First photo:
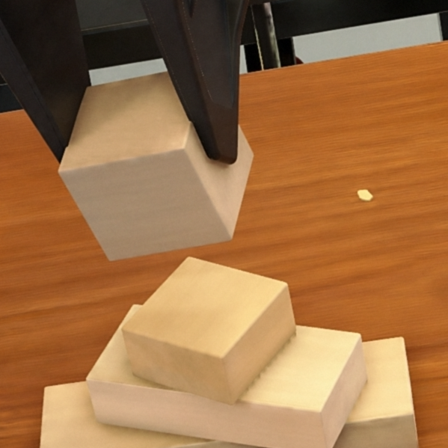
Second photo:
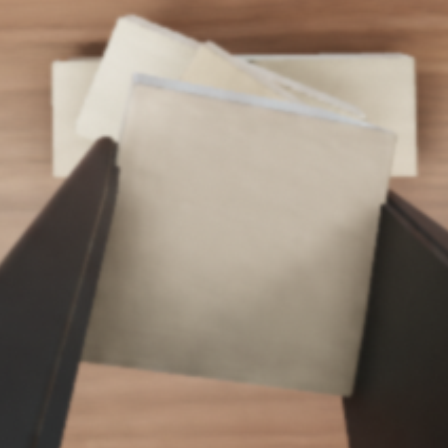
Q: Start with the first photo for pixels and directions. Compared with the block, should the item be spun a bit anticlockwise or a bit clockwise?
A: clockwise

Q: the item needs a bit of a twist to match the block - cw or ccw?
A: cw

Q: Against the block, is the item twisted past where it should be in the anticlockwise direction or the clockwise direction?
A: anticlockwise

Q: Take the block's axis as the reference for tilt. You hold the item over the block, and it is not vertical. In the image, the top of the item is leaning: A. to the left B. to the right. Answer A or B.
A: A

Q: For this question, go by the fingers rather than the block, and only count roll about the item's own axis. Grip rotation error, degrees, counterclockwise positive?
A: -1.9°

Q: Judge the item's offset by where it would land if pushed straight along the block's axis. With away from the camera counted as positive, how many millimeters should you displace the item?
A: 0.6 mm

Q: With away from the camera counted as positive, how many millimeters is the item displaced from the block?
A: -0.6 mm
